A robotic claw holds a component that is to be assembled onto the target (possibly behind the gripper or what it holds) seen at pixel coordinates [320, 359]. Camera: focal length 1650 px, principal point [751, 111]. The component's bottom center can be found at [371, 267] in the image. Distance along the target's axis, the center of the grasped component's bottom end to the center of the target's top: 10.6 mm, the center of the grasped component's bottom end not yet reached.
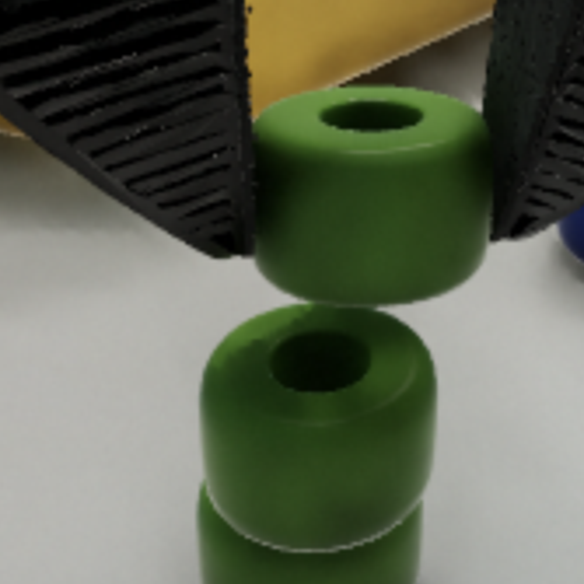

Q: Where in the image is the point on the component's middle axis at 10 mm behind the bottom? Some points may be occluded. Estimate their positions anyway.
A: [371, 188]
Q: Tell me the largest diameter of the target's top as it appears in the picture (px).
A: 222 px
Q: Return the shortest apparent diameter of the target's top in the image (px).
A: 133 px
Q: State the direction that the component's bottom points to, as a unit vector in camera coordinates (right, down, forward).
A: [-0.07, 0.95, 0.30]
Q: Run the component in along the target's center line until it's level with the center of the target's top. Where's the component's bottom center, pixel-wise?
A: [370, 338]
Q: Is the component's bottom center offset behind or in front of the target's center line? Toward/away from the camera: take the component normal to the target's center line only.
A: Behind
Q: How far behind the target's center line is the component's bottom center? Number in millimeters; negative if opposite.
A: 3.9
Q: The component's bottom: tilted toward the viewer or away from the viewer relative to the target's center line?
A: Toward
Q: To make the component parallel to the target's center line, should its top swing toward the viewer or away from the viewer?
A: Toward
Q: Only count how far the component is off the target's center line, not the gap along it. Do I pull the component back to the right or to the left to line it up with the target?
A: left
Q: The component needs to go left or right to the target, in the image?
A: Left
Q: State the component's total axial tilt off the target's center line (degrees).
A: 11.7 degrees
